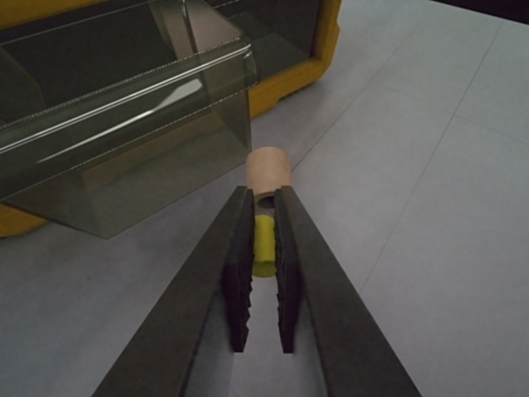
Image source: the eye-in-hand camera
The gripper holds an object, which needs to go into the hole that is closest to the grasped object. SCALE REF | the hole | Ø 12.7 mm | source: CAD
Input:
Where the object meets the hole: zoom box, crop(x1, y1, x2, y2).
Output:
crop(190, 140, 330, 280)
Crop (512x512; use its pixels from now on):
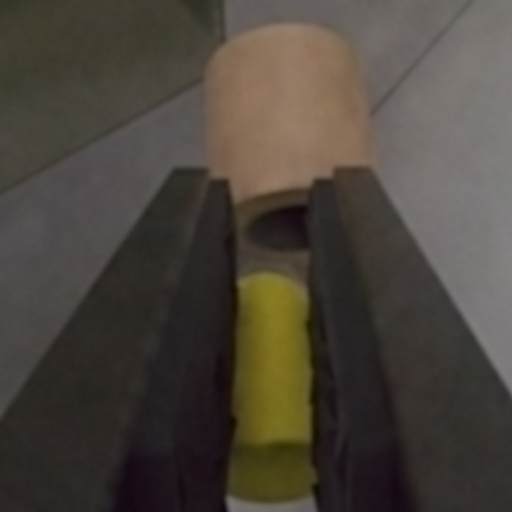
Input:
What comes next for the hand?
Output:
Tilt the object's rear end 19° farther from the camera, pivoting on its leading end. Move the object 4.8 mm right and 1.0 mm closer to the camera. Then push it straight in.
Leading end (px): (262, 285)
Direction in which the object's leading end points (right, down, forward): [-0.07, -0.68, 0.73]
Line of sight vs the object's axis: 49°
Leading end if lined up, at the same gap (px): (302, 278)
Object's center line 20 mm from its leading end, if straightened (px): (274, 459)
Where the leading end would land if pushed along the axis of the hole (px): (259, 236)
